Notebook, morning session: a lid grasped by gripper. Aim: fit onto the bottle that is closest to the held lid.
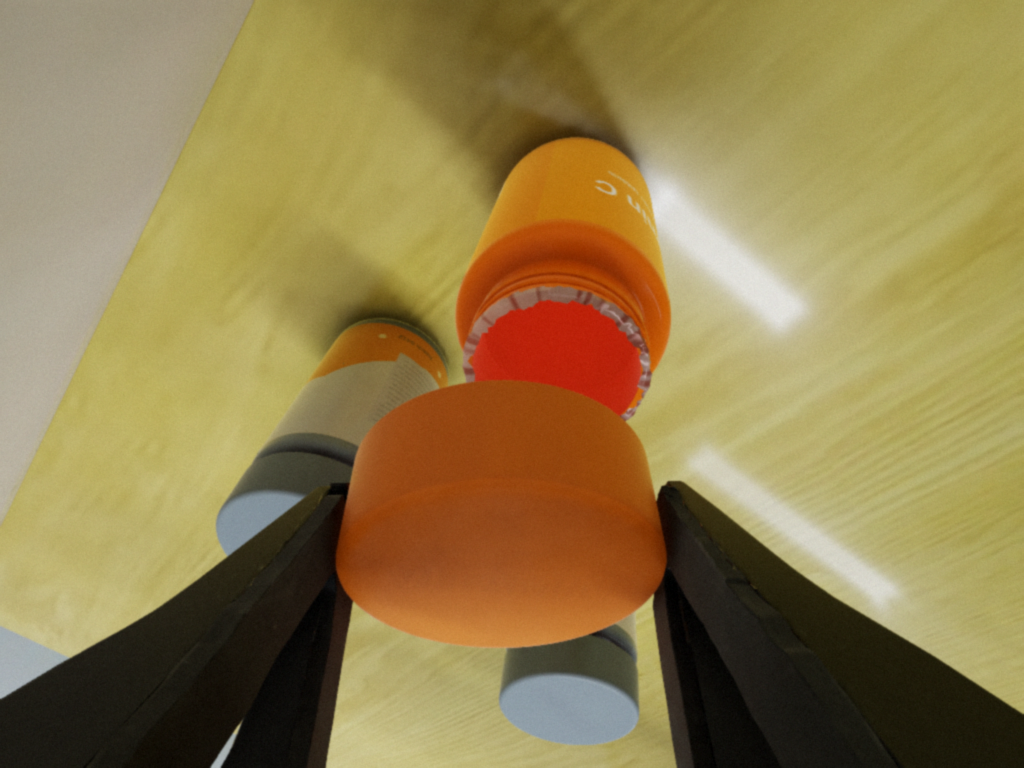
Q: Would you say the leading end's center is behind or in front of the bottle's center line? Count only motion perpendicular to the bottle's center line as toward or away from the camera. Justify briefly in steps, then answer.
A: Leading end at (501, 483), bottle at (555, 374)
Gap along the axis ≈ 32.0 mm
Pushed straight on, it lands at (522, 377)
Its miss has a component of 8.8 px away from the viewer
Scale that way ≈ 3.81 px/mm
Offset = 8.8 / 3.81 = 2.3 mm
So: behind
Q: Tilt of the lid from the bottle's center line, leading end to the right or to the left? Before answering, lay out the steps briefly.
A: Leading end at (501, 483)
10 mm back along its center line: (501, 534)
If it were straight, that would be at (492, 528)
The difference has a component of 9.5 px to the right
At about 6.23 px/mm, that's 9.5 / 6.23 = 1.5 mm
Its rear end leans asin(1.5 / 10) = 9° that way, so its leading end points to the left
So: left
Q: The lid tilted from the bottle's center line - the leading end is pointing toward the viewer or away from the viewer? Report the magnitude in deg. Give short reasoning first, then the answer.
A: If it were straight, the lid would be seen about 46° from end-on
It's seen about 53° from end-on
Its rear end leans 53 - 46 = 7° away from the viewer, so its leading end points toward the viewer
So: toward, 7°
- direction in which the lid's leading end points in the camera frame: [-0.02, -0.69, 0.72]
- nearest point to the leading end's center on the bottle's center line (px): (542, 480)
